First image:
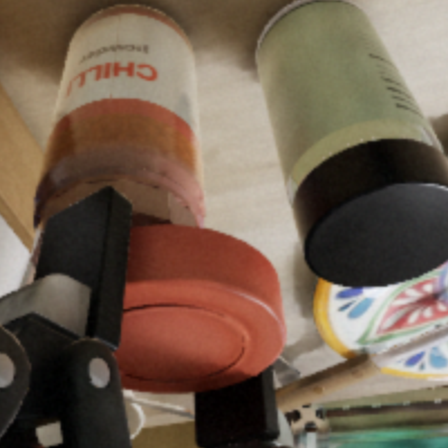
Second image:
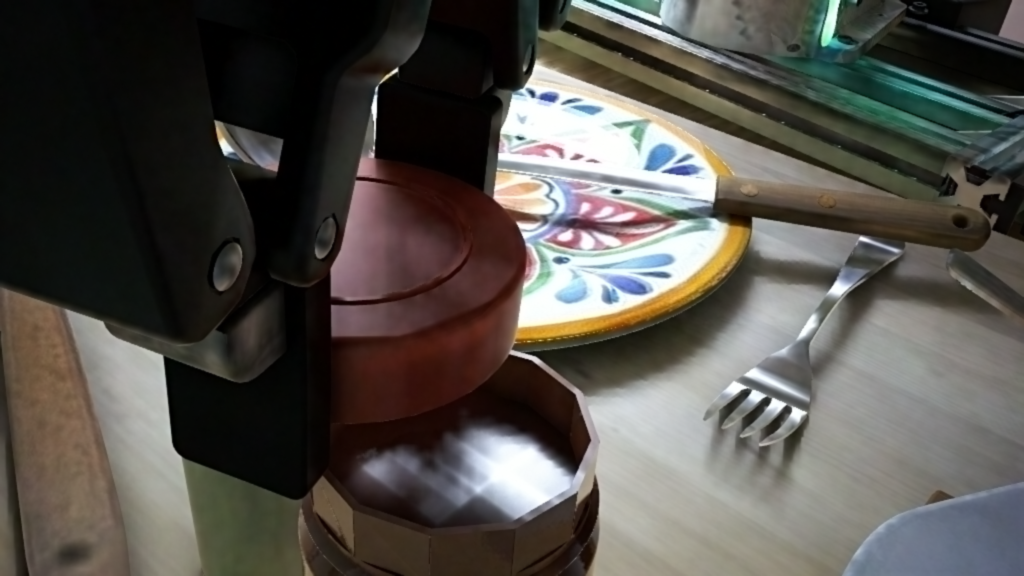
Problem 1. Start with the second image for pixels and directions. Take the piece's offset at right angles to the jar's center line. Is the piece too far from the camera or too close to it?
Too far from the camera, by 8.3 mm.
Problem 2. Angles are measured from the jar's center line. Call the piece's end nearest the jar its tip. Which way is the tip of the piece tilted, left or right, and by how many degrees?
Left, 2 degrees
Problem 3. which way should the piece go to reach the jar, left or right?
right
